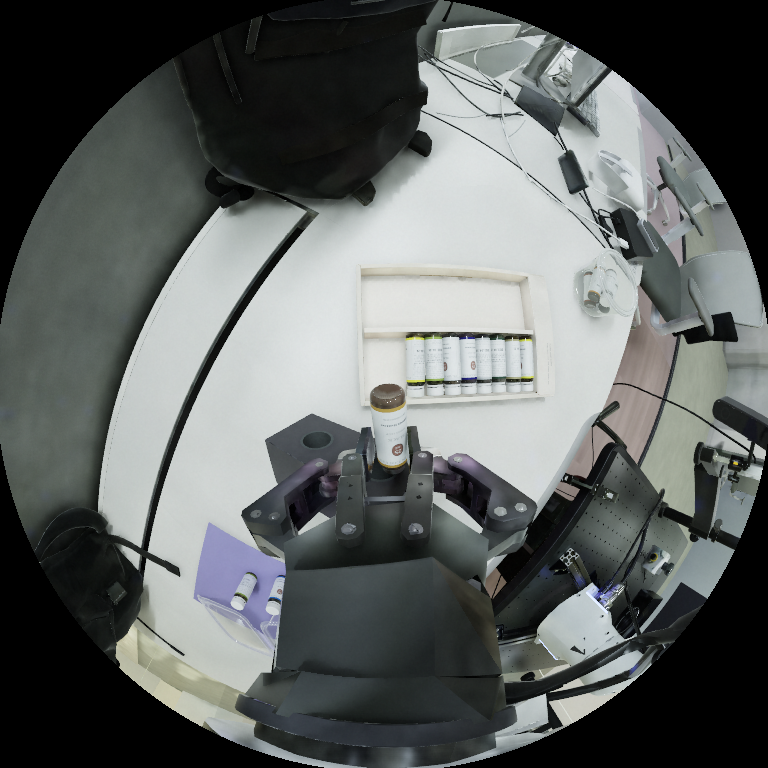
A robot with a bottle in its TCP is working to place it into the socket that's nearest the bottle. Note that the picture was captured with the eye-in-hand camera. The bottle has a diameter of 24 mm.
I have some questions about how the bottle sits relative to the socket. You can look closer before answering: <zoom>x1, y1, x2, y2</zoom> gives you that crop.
<zoom>330, 350, 470, 490</zoom>
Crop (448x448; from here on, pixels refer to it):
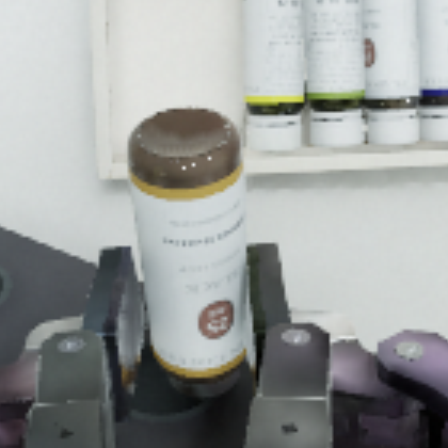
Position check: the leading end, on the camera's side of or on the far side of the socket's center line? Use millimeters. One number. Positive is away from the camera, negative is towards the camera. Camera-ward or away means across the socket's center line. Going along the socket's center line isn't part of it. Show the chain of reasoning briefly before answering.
Leading end at (203, 370), socket at (160, 378)
Gap along the axis ≈ 2.2 mm
Pushed straight in, it lands at (203, 377)
Its miss has a component of 2.1 px away from the camera
Scale that way ≈ 2.55 px/mm
Offset = 2.1 / 2.55 = 0.8 mm
=> 0.8
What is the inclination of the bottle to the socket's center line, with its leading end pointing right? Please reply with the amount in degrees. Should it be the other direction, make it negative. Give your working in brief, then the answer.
Leading end at (203, 370)
50 mm back along its center line: (190, 217)
If it were straight, that would be at (210, 199)
The difference has a component of 20.3 px left
At about 4.57 px/mm, that's 20.3 / 4.57 = 4.4 mm
Its rear end leans asin(4.4 / 50) = 5° that way, so its leading end points right
=> 5
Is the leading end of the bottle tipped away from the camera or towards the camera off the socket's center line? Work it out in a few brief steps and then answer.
Leading end at (203, 370)
50 mm back along its center line: (190, 217)
If it were straight, that would be at (210, 199)
The difference has a component of 15.8 px towards the camera
At about 2.25 px/mm, that's 15.8 / 2.25 = 7.0 mm
Its rear end leans asin(7.0 / 50) = 8° that way, so its leading end points away from the camera
=> away
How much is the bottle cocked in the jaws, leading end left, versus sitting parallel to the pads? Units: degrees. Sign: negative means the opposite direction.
0
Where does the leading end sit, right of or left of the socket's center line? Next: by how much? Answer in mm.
10.8 mm right
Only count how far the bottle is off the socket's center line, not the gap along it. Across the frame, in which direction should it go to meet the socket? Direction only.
left
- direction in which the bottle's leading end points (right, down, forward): [0.08, 0.85, 0.51]
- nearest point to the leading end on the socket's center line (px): (160, 372)
